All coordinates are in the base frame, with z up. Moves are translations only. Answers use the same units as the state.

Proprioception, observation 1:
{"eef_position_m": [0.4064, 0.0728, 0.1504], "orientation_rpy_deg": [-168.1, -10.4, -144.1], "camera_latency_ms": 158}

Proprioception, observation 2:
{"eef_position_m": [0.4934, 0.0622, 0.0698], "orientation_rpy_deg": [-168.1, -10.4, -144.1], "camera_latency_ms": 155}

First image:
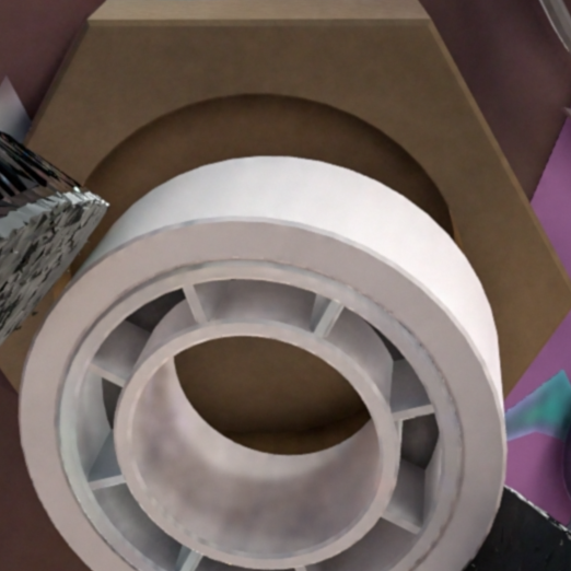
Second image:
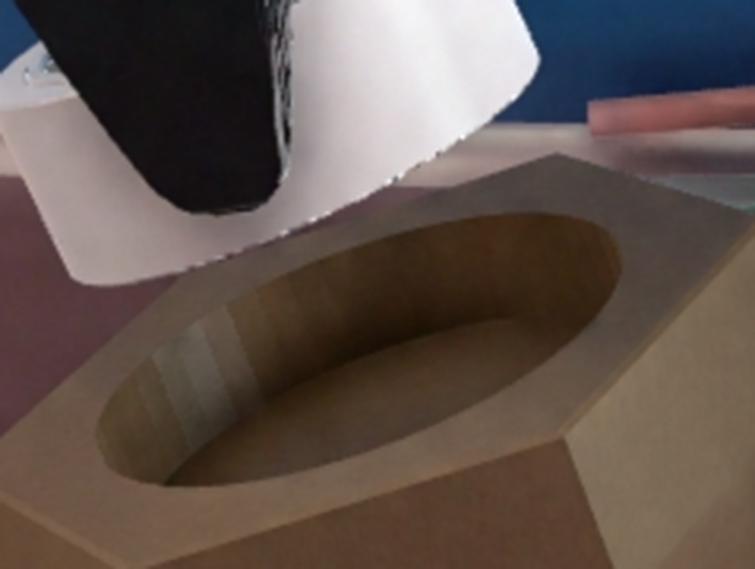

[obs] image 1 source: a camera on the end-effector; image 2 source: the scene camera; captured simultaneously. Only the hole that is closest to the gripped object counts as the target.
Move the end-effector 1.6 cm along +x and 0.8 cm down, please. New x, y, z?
[0.5094, 0.0622, 0.0618]
